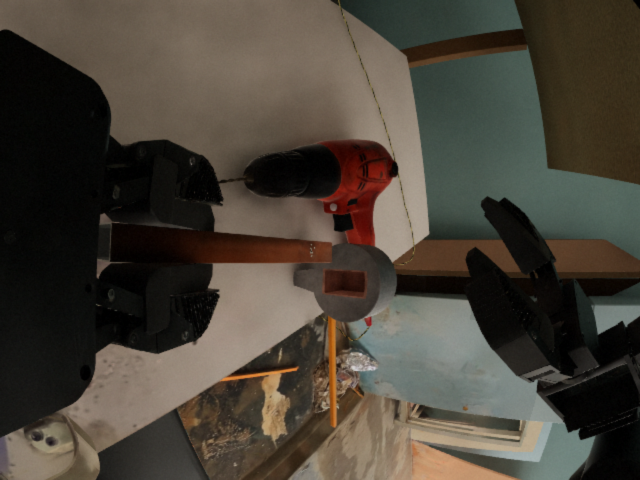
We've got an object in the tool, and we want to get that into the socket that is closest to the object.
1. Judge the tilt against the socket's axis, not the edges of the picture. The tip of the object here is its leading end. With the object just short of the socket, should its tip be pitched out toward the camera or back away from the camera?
Out toward the camera
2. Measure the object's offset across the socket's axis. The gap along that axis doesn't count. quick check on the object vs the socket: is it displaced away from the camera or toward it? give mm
away from the camera, 16 mm
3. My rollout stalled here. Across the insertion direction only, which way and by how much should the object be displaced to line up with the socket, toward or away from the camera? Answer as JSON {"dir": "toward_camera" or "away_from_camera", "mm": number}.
{"dir": "toward_camera", "mm": 16}
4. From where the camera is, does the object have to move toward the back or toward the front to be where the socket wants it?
front
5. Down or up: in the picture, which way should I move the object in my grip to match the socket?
down
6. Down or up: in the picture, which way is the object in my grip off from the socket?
up
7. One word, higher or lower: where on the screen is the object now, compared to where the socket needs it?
higher
